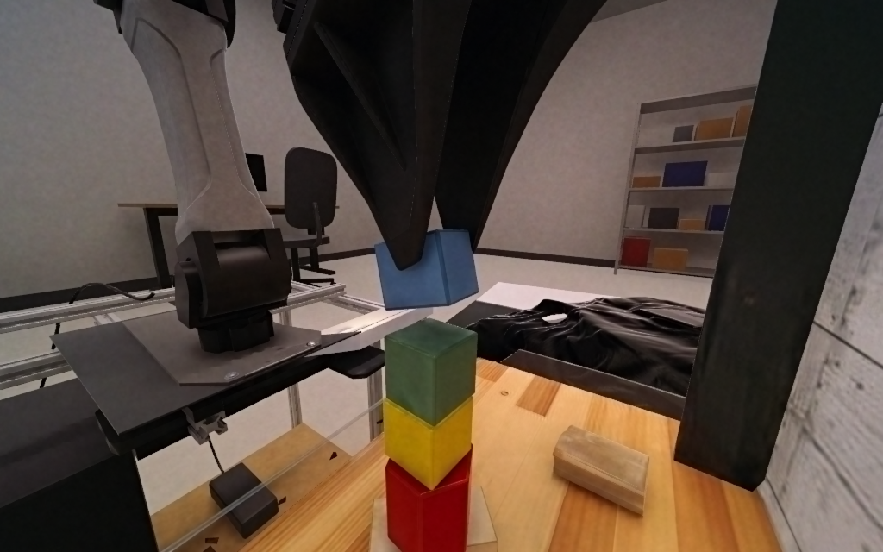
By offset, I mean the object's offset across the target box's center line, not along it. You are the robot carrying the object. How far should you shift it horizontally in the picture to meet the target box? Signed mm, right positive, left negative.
-0.7 mm

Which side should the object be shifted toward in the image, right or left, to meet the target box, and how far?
Left, 0.7 mm

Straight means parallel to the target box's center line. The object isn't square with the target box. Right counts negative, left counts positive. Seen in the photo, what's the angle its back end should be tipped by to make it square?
-10°

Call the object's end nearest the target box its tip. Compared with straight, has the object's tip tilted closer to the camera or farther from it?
Closer to the camera.

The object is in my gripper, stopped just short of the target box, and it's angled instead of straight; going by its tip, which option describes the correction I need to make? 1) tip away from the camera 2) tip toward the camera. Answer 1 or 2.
1
